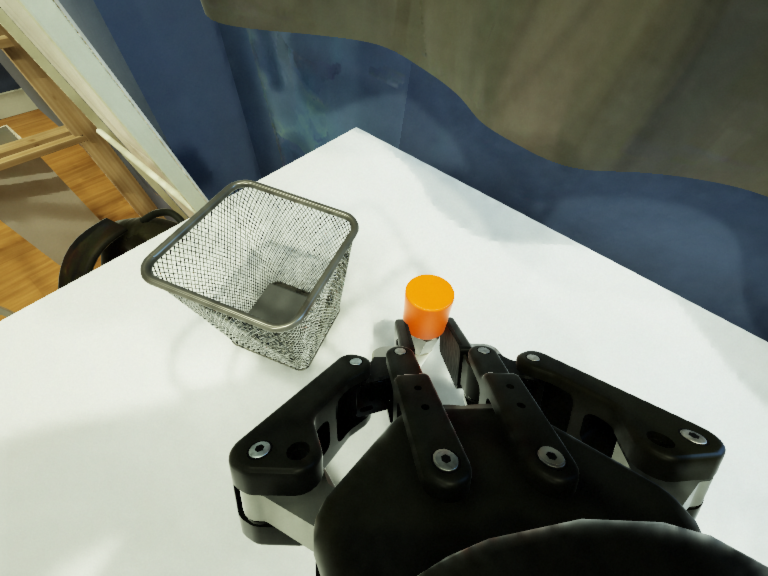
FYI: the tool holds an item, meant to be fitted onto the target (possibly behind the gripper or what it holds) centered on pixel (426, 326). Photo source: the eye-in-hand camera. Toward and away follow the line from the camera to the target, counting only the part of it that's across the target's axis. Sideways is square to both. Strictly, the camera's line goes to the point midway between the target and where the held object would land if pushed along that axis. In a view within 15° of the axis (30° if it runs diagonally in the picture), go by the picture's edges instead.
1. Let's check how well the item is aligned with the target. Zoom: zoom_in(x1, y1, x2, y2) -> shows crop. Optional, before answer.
zoom_in(380, 260, 480, 360)
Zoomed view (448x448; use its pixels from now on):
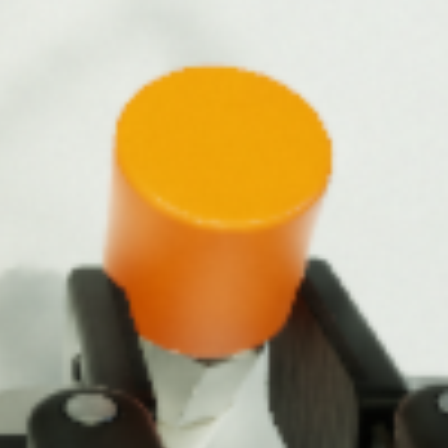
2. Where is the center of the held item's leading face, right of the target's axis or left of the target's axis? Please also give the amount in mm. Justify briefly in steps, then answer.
Leading end at (198, 277), target at (209, 297)
Gap along the axis ≈ 4.9 mm
Pushed straight on, it lands at (190, 294)
Its miss has a component of 17.8 px left
Scale that way ≈ 7.9 px/mm
Offset = 17.8 / 7.9 = 2.3 mm
Answer: Left, 2.3 mm
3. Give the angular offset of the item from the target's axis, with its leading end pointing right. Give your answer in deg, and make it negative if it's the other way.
8
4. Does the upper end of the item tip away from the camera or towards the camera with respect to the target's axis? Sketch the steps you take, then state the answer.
Leading end at (198, 277)
20 mm back along its center line: (217, 176)
If it were straight, that would be at (235, 197)
The difference has a component of 12.3 px away from the camera
At about 7.3 px/mm, that's 12.3 / 7.3 = 1.7 mm
Its upper end leans asin(1.7 / 20) = 5° that way, so its leading end points towards the camera
Answer: Away
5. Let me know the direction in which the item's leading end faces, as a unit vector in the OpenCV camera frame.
[0.00, 0.66, 0.75]
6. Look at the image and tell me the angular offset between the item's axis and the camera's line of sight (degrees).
36°
